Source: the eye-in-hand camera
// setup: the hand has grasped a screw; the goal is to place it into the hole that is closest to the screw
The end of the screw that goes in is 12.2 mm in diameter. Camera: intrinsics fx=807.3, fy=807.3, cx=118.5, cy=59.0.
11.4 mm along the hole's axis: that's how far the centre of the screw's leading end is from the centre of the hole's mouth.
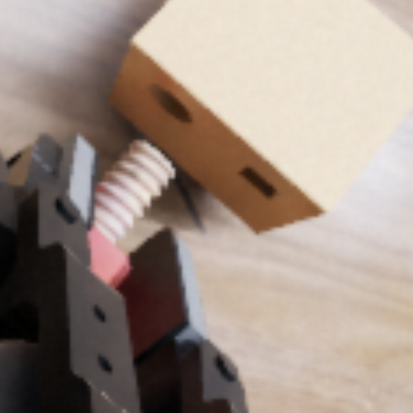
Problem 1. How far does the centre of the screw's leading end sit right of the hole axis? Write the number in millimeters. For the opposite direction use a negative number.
5.8
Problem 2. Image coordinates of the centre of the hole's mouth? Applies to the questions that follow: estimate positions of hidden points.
[169, 103]
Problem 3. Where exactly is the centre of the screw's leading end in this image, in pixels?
[156, 157]
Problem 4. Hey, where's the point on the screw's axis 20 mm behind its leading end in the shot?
[97, 224]
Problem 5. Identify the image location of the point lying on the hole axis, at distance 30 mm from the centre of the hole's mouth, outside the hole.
[82, 201]
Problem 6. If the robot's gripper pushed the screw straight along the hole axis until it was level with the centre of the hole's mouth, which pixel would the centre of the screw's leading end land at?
[188, 120]
